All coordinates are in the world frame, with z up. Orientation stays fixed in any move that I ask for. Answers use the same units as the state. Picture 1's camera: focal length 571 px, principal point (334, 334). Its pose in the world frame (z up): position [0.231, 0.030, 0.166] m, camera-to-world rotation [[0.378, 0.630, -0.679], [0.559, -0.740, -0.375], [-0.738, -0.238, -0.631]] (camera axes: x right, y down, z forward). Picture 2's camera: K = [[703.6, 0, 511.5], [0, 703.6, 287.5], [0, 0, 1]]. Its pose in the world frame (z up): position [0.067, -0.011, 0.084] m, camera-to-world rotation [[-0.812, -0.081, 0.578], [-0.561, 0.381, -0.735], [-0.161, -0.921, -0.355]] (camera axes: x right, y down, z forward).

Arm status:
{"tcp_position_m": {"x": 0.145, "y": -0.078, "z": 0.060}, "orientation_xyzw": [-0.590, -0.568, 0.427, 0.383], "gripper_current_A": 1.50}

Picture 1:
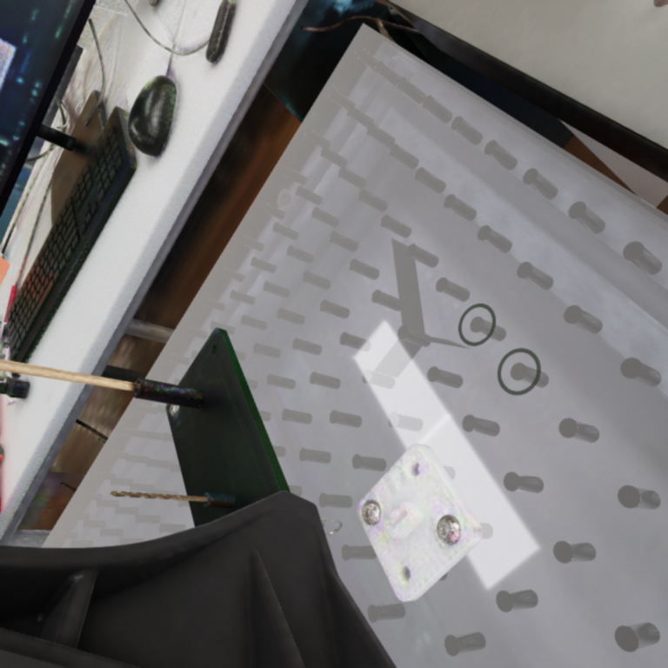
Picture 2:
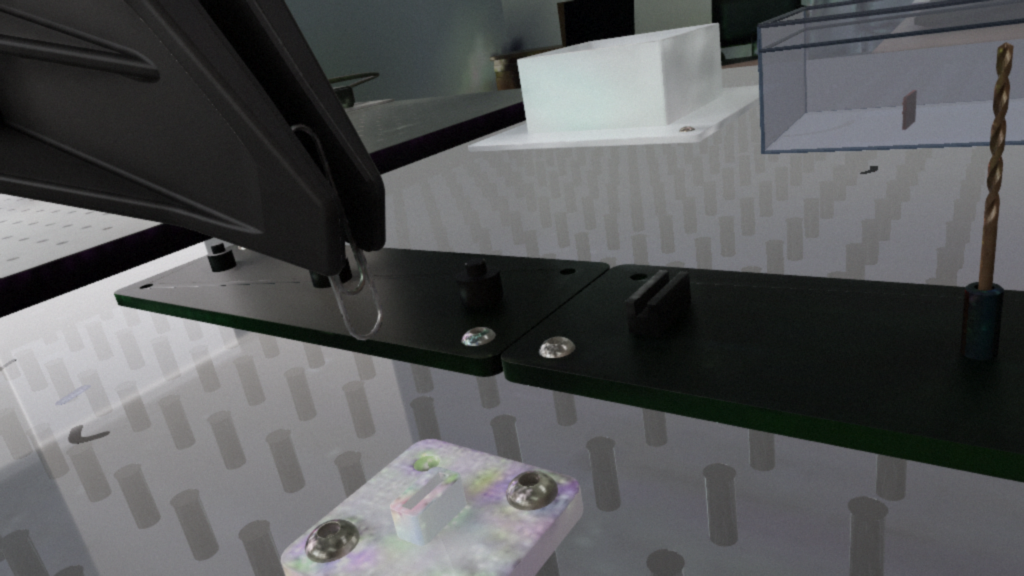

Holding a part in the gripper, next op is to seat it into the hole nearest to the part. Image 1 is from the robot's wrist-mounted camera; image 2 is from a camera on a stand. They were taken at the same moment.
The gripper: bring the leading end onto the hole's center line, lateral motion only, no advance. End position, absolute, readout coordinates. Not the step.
{"x": 0.141, "y": -0.078, "z": 0.060}
